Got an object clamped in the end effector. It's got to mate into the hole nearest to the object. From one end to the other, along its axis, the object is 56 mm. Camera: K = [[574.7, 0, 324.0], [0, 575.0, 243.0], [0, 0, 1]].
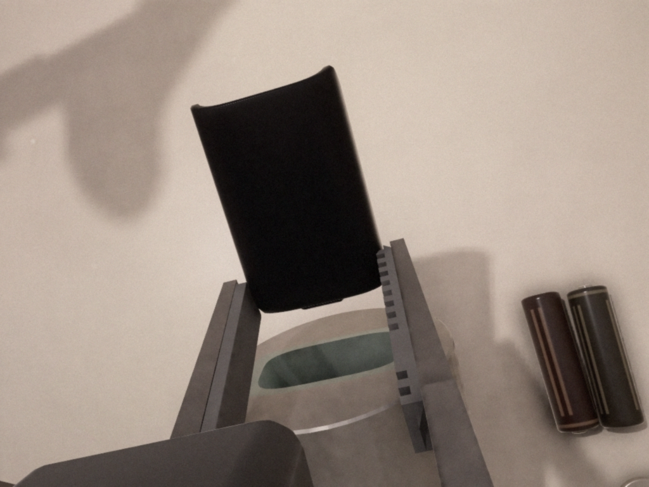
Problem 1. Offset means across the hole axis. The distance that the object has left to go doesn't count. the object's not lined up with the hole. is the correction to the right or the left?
to the left

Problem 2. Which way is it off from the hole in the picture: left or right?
Right

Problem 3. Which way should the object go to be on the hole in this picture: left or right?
left

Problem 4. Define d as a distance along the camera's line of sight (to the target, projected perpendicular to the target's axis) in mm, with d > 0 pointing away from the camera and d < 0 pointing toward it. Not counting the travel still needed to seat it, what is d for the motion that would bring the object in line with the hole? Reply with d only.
-3

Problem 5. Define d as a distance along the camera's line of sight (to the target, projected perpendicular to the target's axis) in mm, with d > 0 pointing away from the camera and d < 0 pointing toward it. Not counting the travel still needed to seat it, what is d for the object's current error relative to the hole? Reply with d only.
3

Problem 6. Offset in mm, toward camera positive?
-3 mm
